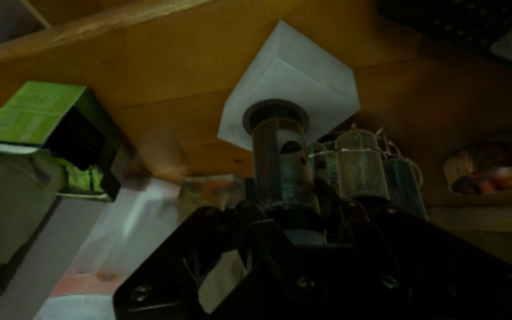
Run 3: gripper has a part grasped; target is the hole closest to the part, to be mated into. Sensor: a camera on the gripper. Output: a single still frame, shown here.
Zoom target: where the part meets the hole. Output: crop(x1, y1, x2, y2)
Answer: crop(210, 50, 420, 260)
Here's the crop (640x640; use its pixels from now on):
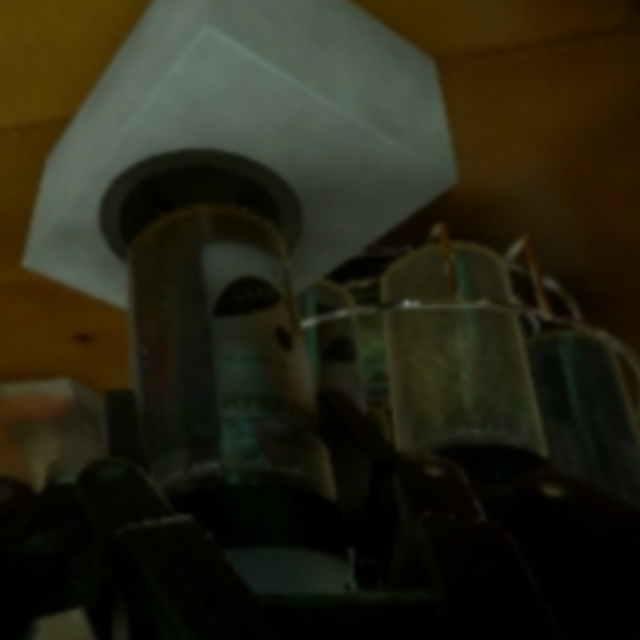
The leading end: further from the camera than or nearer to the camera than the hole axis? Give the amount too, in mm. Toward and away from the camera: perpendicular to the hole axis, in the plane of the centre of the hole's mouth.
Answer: further, 0.3 mm
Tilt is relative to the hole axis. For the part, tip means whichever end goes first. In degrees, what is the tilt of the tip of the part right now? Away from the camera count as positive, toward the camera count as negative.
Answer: +3°
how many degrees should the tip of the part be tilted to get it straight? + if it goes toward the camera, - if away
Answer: +3°
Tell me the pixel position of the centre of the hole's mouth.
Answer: [199, 226]
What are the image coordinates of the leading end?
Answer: [205, 258]
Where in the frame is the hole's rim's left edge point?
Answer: [117, 222]
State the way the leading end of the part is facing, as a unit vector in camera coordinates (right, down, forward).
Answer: [-0.03, -0.80, 0.60]
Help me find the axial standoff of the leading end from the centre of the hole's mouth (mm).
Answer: 11.4 mm
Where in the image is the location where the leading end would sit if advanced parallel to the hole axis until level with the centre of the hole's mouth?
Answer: [206, 227]
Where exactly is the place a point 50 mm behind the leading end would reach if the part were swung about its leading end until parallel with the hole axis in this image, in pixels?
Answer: [194, 418]
